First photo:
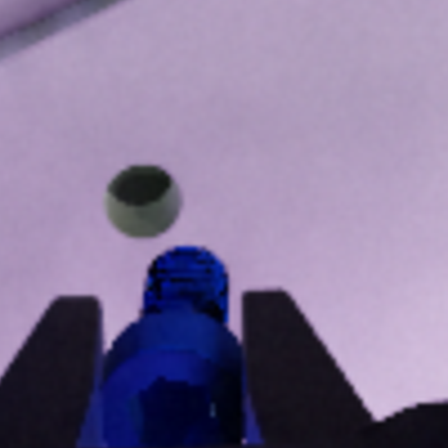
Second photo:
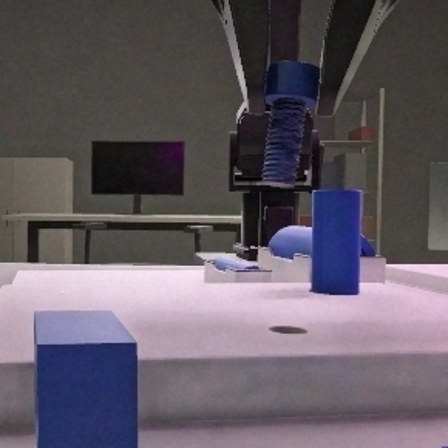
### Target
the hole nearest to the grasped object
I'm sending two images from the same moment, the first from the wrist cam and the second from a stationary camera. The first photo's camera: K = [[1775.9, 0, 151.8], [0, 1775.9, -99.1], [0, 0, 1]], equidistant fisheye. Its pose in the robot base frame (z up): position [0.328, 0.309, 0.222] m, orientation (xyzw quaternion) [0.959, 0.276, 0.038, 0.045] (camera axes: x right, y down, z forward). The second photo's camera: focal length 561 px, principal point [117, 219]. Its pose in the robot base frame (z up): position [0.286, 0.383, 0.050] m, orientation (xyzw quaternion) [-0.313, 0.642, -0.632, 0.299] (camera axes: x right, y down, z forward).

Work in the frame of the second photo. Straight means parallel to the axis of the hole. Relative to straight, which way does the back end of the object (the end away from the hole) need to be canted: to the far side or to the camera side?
Camera side

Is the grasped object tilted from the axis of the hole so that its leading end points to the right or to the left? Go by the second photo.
Left

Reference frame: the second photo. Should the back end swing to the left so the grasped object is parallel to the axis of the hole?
Yes

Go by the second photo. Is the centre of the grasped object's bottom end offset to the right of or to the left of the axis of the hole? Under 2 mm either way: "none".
Left

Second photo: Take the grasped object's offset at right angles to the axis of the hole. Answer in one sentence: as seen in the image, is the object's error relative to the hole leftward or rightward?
Its error is leftward.

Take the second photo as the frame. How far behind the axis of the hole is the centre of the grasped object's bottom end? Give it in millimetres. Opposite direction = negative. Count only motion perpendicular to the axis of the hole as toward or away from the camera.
-1.6

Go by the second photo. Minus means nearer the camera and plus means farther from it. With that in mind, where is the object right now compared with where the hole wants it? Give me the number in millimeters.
-1.6 mm
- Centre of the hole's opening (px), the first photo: [143, 201]
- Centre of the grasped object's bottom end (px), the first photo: [187, 281]
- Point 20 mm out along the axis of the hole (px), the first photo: [151, 252]
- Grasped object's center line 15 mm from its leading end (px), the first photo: [178, 349]
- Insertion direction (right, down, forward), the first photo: [-0.05, -0.11, 0.99]
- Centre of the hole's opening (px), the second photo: [288, 329]
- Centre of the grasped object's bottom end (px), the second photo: [278, 184]
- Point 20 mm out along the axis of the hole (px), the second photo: [289, 247]
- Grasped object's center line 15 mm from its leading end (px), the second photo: [287, 123]
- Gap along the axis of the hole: 35.2 mm
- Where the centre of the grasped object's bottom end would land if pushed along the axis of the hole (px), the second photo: [275, 330]
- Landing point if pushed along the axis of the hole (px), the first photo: [167, 187]
